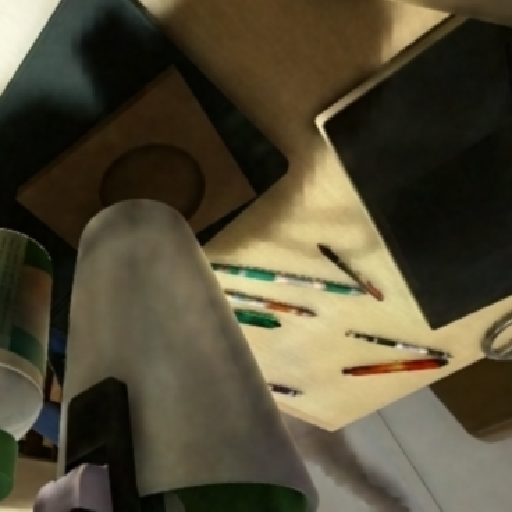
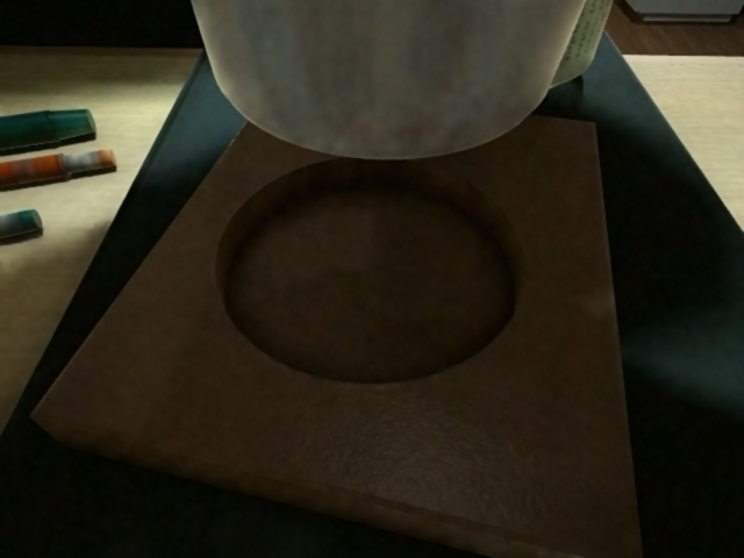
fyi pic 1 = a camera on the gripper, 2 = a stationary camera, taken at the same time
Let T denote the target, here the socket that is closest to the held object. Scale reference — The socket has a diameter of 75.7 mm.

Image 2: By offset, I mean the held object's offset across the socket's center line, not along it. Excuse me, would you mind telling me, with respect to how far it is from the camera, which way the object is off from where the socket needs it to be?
Too far from the camera
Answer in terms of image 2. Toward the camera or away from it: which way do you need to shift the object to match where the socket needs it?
Toward
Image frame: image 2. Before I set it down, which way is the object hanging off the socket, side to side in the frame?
Right
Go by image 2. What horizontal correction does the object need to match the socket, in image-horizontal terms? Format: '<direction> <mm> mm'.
left 1.7 mm
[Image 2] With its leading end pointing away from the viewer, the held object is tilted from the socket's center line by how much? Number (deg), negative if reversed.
0
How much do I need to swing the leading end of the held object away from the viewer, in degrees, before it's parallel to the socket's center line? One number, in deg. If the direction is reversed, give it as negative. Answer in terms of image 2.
0
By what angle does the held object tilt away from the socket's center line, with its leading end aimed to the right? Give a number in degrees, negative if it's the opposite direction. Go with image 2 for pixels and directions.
-1
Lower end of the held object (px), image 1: (135, 243)
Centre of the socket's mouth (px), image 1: (152, 194)
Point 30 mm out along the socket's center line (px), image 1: (159, 218)
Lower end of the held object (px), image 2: (381, 70)
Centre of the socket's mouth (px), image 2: (370, 246)
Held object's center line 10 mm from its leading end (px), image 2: (383, 23)
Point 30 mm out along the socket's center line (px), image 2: (371, 142)
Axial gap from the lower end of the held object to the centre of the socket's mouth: 34.1 mm
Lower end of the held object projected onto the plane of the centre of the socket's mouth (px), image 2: (378, 189)
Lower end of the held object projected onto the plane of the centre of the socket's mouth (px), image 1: (129, 214)
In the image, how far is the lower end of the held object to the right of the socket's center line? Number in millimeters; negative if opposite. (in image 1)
-18.9
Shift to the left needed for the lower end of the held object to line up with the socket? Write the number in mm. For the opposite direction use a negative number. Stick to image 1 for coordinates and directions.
-18.9
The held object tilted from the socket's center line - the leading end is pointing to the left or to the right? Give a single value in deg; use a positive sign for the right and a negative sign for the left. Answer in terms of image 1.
0
